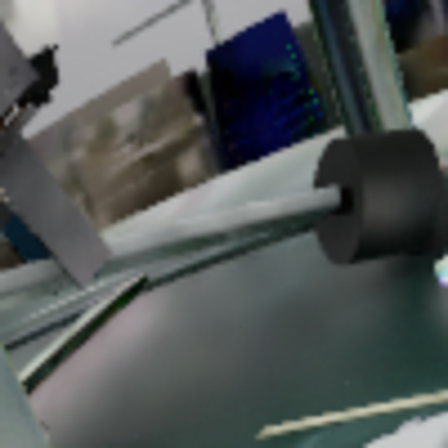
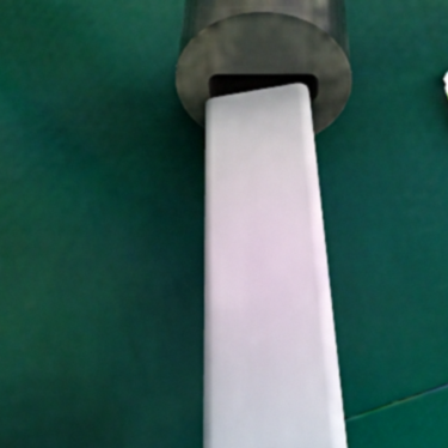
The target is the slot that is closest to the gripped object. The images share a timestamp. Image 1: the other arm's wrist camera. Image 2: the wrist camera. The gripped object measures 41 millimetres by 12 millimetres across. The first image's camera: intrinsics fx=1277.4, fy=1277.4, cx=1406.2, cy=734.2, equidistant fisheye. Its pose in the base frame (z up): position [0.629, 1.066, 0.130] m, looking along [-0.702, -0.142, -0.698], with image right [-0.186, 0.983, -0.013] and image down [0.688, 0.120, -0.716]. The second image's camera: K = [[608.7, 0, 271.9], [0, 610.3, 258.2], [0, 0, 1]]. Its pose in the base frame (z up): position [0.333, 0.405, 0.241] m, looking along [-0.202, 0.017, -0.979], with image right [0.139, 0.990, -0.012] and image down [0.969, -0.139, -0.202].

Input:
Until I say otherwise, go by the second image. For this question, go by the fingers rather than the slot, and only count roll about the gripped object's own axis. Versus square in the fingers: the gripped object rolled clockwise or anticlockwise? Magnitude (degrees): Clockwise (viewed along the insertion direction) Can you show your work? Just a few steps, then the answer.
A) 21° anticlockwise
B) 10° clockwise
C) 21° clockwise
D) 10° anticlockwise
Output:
Across its leading end, its midline runs from (207, 110) to (308, 92)
Square in the fingers, that would run from (205, 103) to (309, 99)
So it's rolled about 10° anticlockwise
Answer: D

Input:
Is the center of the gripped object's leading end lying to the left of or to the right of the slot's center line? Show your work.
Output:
Leading end at (257, 101), slot at (263, 88)
Gap along the axis ≈ 7.5 mm
Pushed straight in, it lands at (257, 87)
Its miss has a component of 6.0 px to the left
Scale that way ≈ 2.49 px/mm
Offset = 6.0 / 2.49 = 2.4 mm
Answer: Left

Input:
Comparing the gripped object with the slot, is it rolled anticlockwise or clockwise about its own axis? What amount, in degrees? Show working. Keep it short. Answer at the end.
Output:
Across its leading end, its midline runs from (207, 110) to (308, 92)
Matched to the slot, that would run from (205, 103) to (309, 99)
So it's rolled about 10° anticlockwise
Answer: 10° anticlockwise

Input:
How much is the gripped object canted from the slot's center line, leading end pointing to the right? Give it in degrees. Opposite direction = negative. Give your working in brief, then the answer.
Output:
Leading end at (257, 101)
50 mm back along its center line: (262, 206)
If it were straight, that would be at (254, 204)
The difference has a component of 7.9 px to the right
At about 2.83 px/mm, that's 7.9 / 2.83 = 2.8 mm
Its back end leans asin(2.8 / 50) = 3° that way, so its leading end points to the left
Answer: -3

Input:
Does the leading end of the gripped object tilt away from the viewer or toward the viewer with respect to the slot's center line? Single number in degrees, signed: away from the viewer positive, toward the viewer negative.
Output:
-1
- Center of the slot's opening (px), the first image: (336, 202)
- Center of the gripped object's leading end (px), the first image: (323, 204)
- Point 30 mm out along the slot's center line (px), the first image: (290, 211)
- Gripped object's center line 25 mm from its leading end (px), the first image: (285, 212)
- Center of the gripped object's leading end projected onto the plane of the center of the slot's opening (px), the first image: (334, 202)

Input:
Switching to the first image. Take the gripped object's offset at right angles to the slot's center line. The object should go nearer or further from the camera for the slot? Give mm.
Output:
Nearer, 2.4 mm.

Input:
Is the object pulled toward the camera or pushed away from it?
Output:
pushed
